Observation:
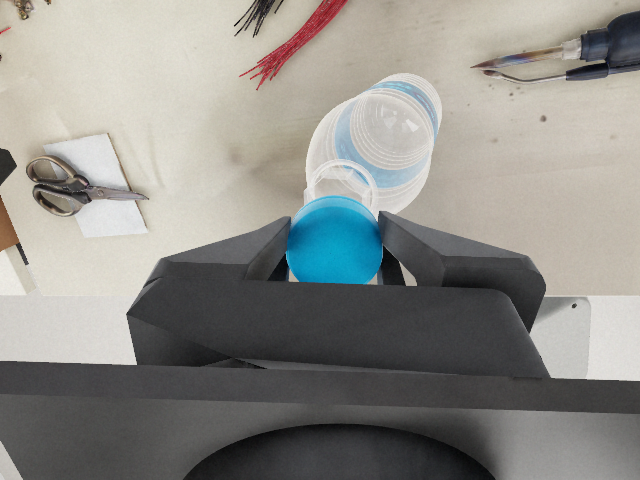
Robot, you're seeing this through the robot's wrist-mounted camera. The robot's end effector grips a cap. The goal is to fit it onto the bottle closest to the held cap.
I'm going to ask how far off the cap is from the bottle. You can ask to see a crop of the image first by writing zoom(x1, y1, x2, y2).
zoom(220, 130, 420, 330)
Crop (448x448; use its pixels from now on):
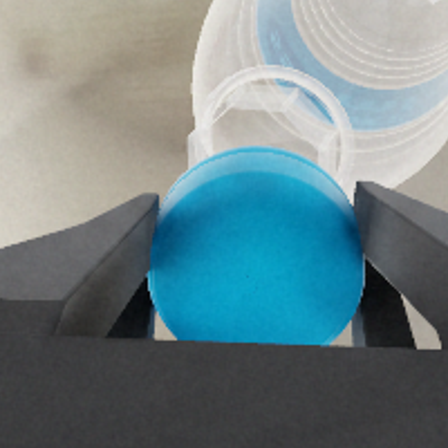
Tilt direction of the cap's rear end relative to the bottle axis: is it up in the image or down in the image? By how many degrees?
Up, 4°
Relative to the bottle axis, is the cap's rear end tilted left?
No
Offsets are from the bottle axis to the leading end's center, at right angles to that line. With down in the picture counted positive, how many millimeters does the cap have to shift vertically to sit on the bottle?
-3.6 mm
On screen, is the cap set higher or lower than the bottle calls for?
lower
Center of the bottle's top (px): (255, 170)
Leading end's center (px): (256, 243)
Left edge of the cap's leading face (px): (153, 240)
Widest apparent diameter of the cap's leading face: 205 px
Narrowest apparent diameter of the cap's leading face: 190 px
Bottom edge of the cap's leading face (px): (254, 335)
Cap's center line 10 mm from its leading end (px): (255, 268)
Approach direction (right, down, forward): [0.29, -0.42, 0.86]
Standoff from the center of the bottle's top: 22.0 mm
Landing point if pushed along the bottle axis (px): (287, 192)
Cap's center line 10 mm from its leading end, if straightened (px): (238, 270)
